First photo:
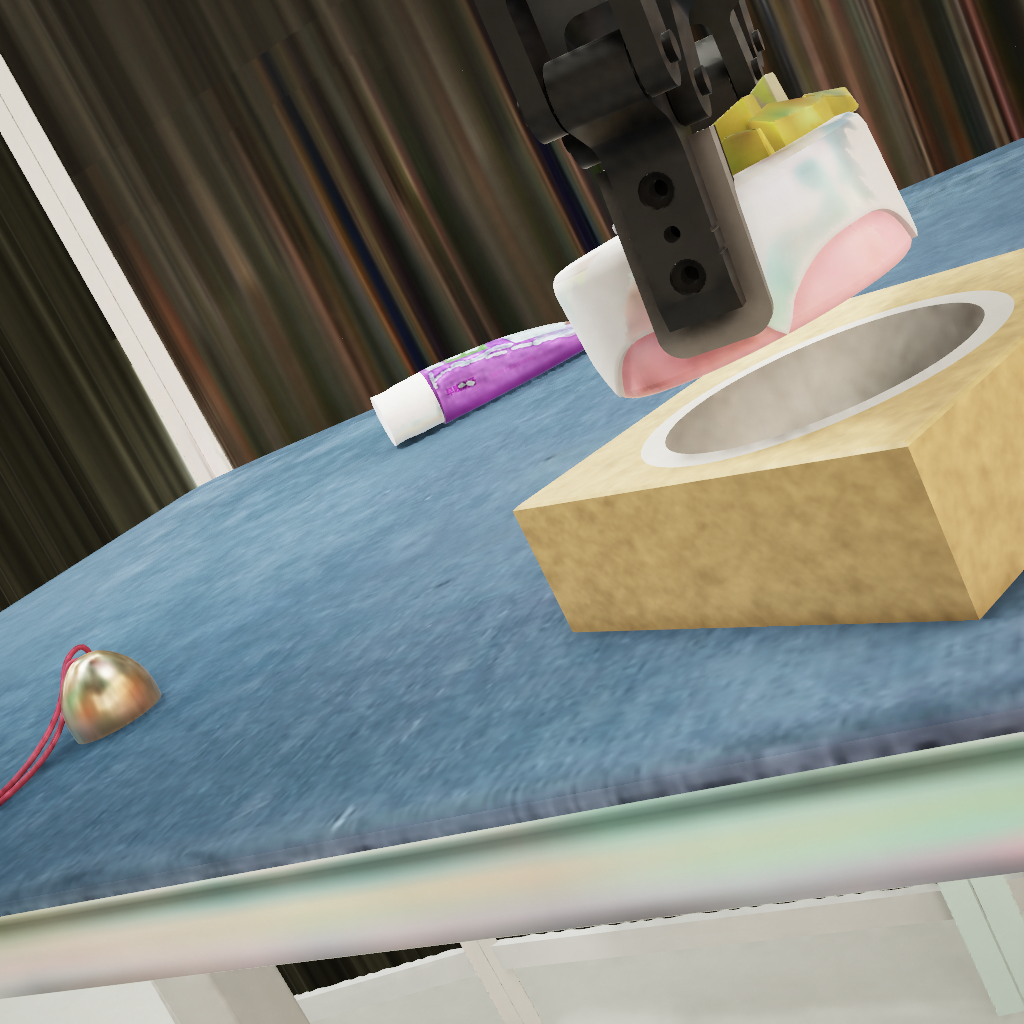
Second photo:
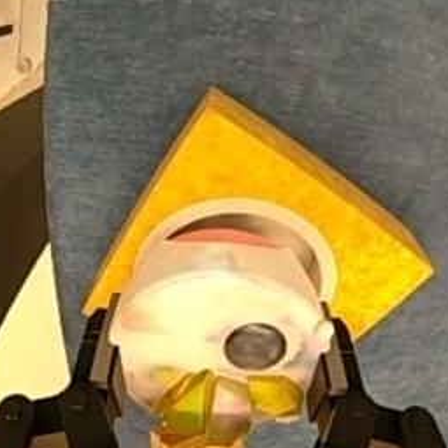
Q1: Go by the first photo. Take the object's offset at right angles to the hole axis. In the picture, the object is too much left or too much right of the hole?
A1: Too much left
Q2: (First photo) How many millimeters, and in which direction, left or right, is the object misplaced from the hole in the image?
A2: 6.1 mm, left
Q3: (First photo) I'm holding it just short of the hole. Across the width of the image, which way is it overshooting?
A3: To the left.
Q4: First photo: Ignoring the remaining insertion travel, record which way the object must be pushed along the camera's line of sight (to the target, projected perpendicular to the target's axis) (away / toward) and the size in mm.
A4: Away, 5.4 mm
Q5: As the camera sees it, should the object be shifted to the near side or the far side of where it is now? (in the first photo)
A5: the far side
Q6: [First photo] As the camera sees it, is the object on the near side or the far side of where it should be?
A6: the near side
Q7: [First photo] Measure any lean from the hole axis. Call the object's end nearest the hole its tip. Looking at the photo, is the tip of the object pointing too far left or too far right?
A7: It's pointing too far right.
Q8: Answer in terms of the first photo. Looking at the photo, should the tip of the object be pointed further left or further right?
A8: It should be pointed further left.
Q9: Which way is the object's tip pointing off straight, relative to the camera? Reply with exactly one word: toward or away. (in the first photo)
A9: toward
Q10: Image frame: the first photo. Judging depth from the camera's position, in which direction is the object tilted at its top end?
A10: Away from the camera's position
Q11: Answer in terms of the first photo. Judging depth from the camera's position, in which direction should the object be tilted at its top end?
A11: Toward the camera's position
